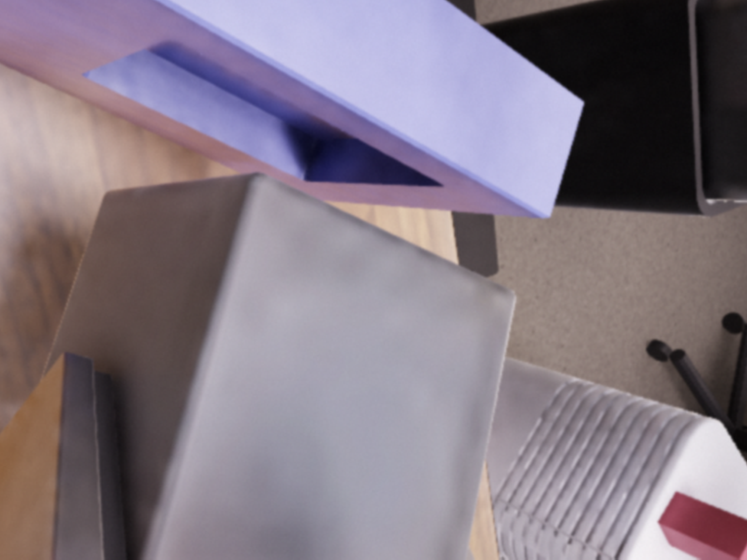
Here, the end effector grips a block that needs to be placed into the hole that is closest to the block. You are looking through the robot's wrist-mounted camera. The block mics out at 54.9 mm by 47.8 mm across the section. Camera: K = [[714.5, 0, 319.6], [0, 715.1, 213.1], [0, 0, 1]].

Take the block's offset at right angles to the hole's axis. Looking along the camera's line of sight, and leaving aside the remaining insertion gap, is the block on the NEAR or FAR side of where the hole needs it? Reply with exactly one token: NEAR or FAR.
NEAR

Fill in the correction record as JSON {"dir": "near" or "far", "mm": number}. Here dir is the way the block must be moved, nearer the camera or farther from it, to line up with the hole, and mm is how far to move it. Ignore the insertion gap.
{"dir": "far", "mm": 11.2}

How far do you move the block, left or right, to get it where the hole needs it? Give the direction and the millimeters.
15.2 mm left

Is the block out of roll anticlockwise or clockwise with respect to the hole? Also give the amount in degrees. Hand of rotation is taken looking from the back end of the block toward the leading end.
4° clockwise

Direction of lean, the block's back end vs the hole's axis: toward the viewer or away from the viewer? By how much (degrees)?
5° toward
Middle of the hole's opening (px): (255, 128)
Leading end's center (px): (307, 238)
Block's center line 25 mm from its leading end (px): (268, 386)
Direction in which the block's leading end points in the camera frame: [0.25, -0.94, 0.23]
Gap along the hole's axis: 17.3 mm
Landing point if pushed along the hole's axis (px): (340, 143)
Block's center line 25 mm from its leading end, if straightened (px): (257, 382)
